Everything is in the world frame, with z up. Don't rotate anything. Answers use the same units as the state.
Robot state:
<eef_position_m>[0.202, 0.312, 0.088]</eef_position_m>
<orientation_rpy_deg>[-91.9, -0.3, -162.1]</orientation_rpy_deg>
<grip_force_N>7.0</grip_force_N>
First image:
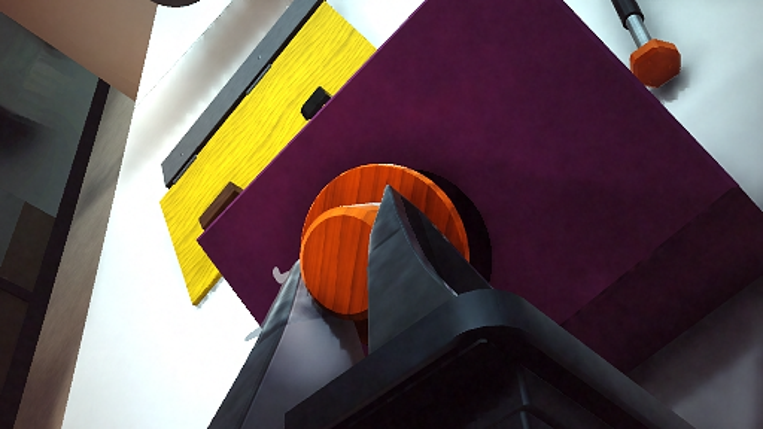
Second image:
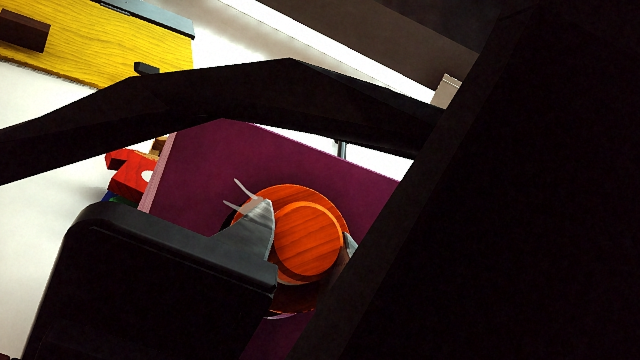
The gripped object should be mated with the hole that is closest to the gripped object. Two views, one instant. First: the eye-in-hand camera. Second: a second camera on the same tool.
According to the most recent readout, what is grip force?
7.0 N
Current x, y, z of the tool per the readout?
[0.202, 0.312, 0.088]
